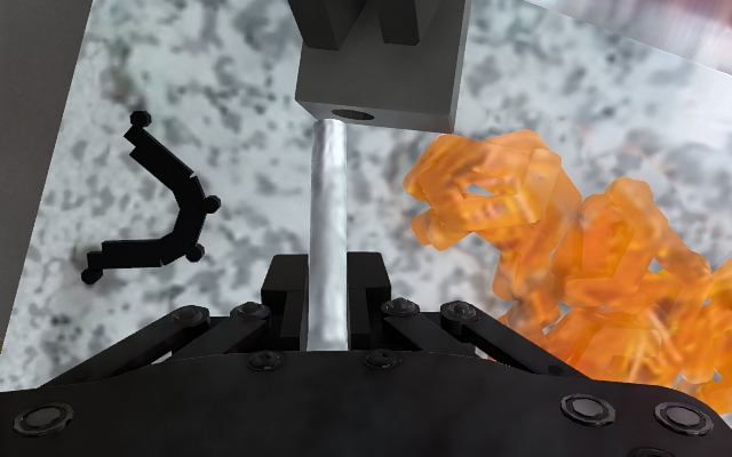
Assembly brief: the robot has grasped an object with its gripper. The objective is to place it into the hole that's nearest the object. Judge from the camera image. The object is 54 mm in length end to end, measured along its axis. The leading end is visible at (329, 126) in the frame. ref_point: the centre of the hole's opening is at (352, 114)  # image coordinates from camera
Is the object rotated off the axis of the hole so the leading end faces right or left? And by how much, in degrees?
7° left
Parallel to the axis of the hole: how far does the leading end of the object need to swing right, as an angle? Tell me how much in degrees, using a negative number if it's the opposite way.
+7
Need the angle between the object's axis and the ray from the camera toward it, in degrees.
63
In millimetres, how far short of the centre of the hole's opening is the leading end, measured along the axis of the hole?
3.5 mm
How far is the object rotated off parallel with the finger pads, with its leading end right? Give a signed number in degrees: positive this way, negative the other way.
-1
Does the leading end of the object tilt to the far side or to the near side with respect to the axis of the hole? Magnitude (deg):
17° to the far side
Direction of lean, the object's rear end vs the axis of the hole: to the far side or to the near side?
near side
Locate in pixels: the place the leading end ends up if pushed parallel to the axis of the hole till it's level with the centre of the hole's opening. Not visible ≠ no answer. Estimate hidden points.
(331, 112)
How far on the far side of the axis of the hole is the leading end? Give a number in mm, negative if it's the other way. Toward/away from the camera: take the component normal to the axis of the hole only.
+0.4
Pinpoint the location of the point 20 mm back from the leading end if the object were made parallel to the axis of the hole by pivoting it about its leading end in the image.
(317, 211)
